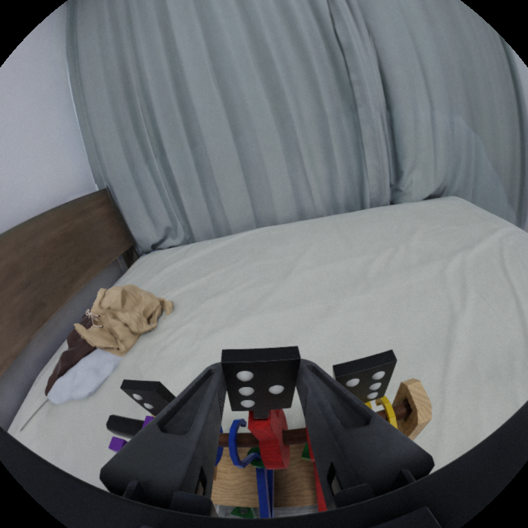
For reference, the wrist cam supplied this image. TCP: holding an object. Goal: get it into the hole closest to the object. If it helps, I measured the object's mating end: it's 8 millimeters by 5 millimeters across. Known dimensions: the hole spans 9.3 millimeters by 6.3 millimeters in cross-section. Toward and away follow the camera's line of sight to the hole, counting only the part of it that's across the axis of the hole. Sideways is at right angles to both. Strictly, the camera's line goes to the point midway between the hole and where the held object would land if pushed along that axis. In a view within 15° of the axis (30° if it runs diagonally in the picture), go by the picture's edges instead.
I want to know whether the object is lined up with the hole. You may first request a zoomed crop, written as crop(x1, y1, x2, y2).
crop(200, 370, 300, 470)
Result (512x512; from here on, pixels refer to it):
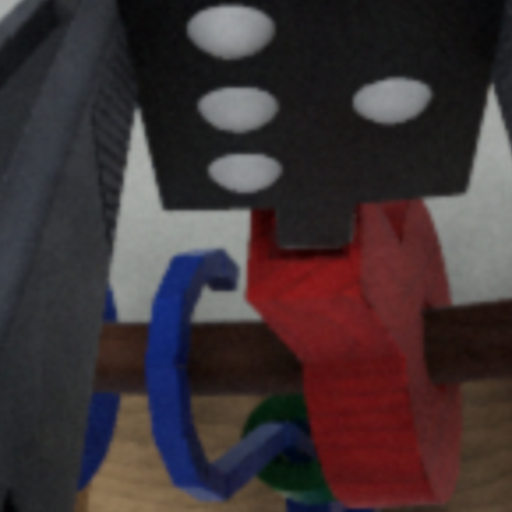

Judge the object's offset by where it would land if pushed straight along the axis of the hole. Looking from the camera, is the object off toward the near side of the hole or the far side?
Near side

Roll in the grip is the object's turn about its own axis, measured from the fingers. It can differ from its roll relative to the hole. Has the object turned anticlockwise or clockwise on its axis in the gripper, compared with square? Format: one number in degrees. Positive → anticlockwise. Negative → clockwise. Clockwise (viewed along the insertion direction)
2

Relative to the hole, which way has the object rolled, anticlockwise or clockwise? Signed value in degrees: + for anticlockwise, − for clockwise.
5

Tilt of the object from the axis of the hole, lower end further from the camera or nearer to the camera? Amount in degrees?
7° further

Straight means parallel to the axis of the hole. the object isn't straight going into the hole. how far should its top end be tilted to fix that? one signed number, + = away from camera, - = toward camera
+7°

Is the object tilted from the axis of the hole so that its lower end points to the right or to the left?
Left

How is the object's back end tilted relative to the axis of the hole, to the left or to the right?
Right
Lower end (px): (314, 236)
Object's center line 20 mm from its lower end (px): (313, 155)
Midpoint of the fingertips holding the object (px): (311, 12)
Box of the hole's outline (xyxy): [262, 205, 345, 260]
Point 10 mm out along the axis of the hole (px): (281, 199)
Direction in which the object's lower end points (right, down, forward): [-0.01, 0.89, 0.45]
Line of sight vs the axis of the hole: 29°
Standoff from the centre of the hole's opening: 12 mm
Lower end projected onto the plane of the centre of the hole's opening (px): (339, 273)
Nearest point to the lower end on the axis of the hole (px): (277, 194)
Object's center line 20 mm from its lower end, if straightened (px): (262, 157)
